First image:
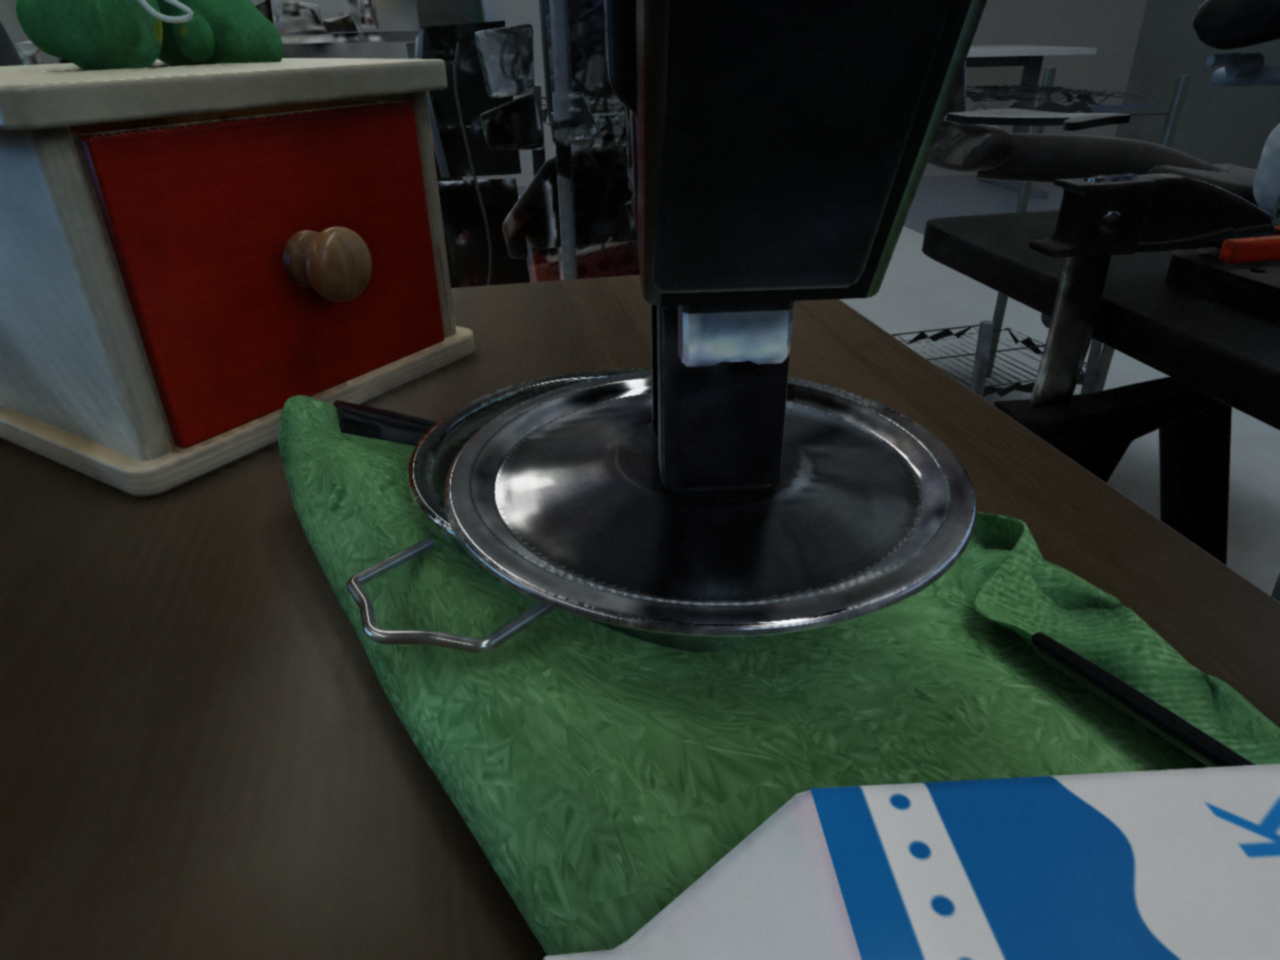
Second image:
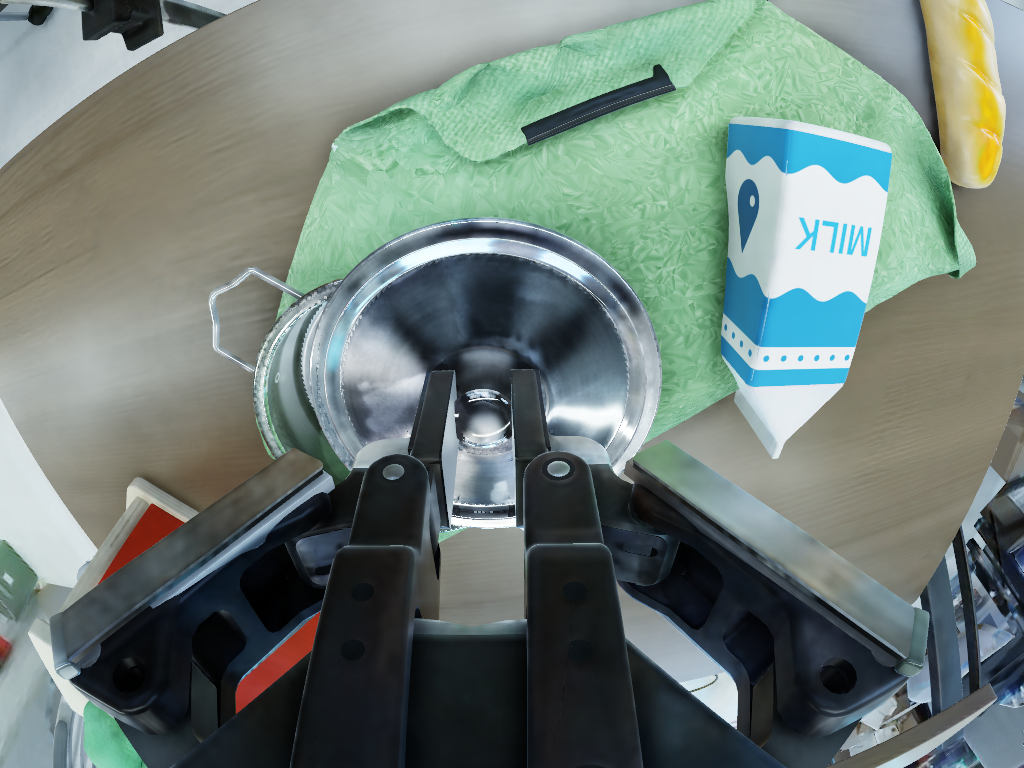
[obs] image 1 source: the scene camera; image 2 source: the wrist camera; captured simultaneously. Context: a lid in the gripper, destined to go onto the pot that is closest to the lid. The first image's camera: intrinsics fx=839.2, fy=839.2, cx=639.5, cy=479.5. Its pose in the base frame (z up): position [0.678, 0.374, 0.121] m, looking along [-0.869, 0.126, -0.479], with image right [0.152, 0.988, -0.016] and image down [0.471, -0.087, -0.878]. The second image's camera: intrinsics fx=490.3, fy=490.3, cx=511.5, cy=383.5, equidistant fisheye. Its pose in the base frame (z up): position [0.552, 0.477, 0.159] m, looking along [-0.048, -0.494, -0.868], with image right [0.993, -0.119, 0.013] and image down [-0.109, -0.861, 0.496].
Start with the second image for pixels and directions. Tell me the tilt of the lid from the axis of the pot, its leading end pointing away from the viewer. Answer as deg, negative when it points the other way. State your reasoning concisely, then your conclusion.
Leading end at (484, 396)
10 mm back along its center line: (483, 416)
If it were straight, that would be at (482, 416)
The difference has a component of 0.3 px toward the viewer
At about 3.22 px/mm, that's 0.3 / 3.22 = 0.1 mm
Its back end leans asin(0.1 / 10) = 1° that way, so its leading end points away from the viewer
Final answer: 1
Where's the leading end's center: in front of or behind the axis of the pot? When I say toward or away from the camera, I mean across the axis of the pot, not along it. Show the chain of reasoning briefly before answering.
The second image: leading end at (484, 396), pot at (396, 426)
The first image: leading end at (704, 475), pot at (627, 444)
Let g be the gap along the axis, d the offset away from the second image's camera, and s the offset to the right in the second image
s ≈ 23.5 mm
In the second image it looks -15.4 mm out along the axis: 0.6 g + 0.79 d - 0.1 s = -15.4
In the first image it looks -6.4 mm out along the axis: 0.9 g + 0.11 d - 0.43 s = -6.4
Solving: g = 6.8 mm, d = -21.7 mm
Final answer: in front
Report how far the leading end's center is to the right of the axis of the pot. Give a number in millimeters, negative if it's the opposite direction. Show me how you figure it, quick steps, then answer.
Leading end at (484, 396), pot at (396, 426)
Gap along the axis ≈ 6.6 mm
Pushed straight on, it lands at (485, 385)
Its miss has a component of 78.6 px to the right
Scale that way ≈ 3.34 px/mm
Offset = 78.6 / 3.34 = 23.5 mm
Final answer: 23.5
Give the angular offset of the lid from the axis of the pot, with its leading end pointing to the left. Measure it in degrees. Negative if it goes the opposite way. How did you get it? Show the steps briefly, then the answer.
Leading end at (484, 396)
10 mm back along its center line: (483, 416)
If it were straight, that would be at (482, 416)
The difference has a component of 0.3 px to the right
At about 3.83 px/mm, that's 0.3 / 3.83 = 0.1 mm
Its back end leans asin(0.1 / 10) = 1° that way, so its leading end points to the left
Final answer: 1
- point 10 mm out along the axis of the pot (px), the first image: (626, 404)
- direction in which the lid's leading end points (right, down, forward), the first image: [0.01, 0.87, 0.49]
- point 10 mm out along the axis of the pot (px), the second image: (389, 446)
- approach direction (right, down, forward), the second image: [-0.01, -0.50, 0.87]
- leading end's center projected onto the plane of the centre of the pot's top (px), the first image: (704, 504)
